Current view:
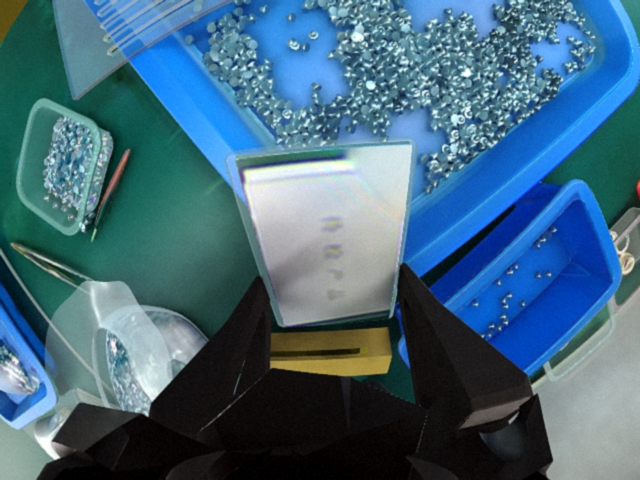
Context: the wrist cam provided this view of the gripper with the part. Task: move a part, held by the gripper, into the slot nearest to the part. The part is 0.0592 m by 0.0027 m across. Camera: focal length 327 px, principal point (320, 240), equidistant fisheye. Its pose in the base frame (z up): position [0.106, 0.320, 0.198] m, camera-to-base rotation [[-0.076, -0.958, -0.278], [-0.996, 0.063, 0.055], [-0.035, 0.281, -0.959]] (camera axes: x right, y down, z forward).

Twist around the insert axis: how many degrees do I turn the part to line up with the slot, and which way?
2°, clockwise

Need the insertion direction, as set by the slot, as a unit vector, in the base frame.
[-0.86, 0.00, -0.50]

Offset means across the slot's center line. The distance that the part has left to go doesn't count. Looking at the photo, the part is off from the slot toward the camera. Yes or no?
No

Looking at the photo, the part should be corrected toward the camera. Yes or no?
Yes

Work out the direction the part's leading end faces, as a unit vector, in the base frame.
[-0.88, 0.00, -0.48]

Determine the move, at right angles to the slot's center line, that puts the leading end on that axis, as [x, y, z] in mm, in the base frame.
[-2.3, 17.2, 3.9]

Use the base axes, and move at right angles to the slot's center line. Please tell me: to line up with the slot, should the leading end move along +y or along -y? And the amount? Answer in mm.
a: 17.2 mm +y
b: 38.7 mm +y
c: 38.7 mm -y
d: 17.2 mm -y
a

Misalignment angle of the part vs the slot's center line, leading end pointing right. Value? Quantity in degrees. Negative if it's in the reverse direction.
0

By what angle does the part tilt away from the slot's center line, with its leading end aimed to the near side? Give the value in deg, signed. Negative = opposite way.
1

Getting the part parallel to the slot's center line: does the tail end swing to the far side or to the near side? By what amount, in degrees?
near side, 1°
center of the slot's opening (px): (308, 353)
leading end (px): (335, 322)
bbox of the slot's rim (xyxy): [258, 348, 360, 356]
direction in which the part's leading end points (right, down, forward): [0.08, 0.70, 0.71]
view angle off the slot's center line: 24°
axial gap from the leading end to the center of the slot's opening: 28.0 mm
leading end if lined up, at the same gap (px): (302, 331)
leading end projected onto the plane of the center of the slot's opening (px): (337, 345)
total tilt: 2°
